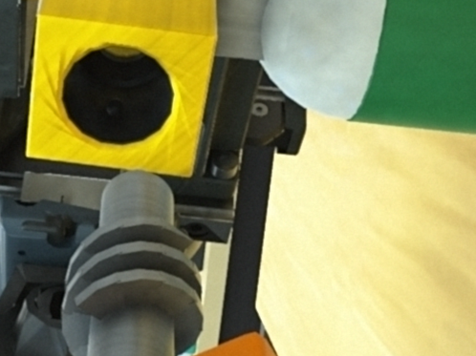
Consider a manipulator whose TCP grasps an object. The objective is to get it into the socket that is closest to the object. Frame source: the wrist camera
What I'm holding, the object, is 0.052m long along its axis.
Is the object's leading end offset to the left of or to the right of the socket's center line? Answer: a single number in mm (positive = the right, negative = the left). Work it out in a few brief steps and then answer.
Leading end at (138, 178), socket at (116, 98)
Gap along the axis ≈ 18.9 mm
Pushed straight in, it lands at (142, 86)
Its miss has a component of 25.3 px to the right
Scale that way ≈ 8.74 px/mm
Offset = 25.3 / 8.74 = 2.9 mm
=> 2.9
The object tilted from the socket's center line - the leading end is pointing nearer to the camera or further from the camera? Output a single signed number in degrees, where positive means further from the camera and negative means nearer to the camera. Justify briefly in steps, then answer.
If it were straight, the object would be seen about 34° from end-on
It's seen about 31° from end-on
Its rear end leans 34 - 31 = 3° nearer to the camera, so its leading end points further from the camera
=> 3
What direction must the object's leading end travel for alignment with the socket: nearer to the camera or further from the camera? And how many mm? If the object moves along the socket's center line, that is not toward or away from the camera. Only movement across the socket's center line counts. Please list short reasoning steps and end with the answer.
Leading end at (138, 178), socket at (116, 98)
Gap along the axis ≈ 18.9 mm
Pushed straight in, it lands at (142, 86)
Its miss has a component of 13.7 px nearer to the camera
Scale that way ≈ 7.65 px/mm
Offset = 13.7 / 7.65 = 1.8 mm
=> Further, 1.8 mm
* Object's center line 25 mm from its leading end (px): (131, 333)
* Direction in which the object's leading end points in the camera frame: [0.06, -0.56, 0.83]
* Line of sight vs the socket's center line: 30 degrees
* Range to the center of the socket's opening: 13.4 cm
